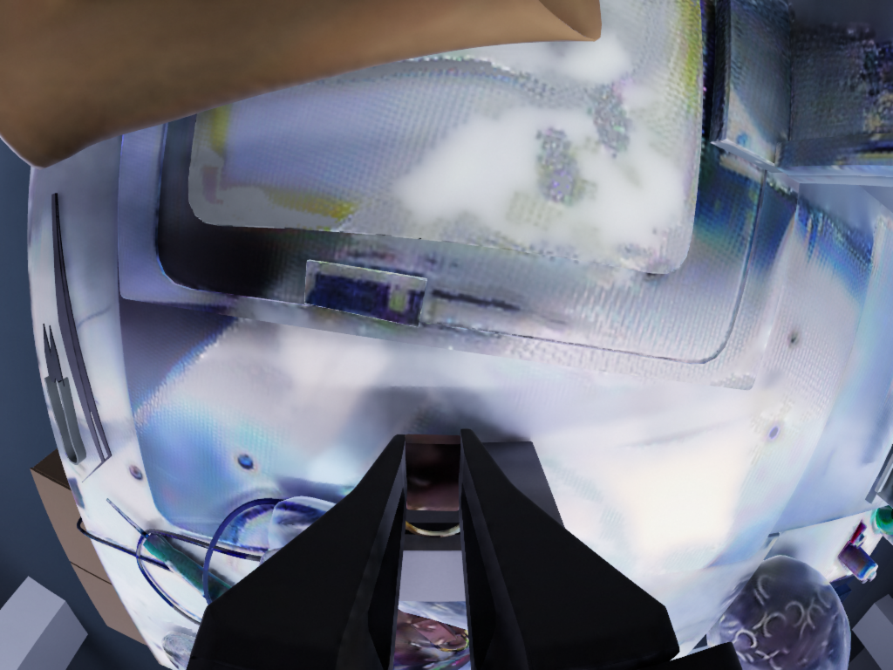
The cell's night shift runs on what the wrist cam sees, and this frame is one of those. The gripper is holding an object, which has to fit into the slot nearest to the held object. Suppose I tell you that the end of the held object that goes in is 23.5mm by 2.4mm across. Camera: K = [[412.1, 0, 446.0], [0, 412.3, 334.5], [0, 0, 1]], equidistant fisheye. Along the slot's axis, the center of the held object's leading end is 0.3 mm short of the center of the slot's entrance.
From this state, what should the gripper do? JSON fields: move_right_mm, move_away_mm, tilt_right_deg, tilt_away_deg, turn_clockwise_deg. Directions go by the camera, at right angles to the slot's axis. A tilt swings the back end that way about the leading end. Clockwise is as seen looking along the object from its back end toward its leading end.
{"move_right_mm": -0.1, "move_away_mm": 4.4, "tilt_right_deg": 0, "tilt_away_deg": 12, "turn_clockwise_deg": -2}
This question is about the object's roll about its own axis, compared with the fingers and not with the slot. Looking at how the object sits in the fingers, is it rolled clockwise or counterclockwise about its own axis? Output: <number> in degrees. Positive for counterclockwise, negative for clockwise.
-2
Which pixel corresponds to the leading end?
[433, 536]
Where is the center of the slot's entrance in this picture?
[433, 528]
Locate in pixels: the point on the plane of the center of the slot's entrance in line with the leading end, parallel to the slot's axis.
[433, 537]
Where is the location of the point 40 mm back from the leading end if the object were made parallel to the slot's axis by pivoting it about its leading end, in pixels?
[432, 438]
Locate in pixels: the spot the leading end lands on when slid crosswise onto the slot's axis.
[433, 528]
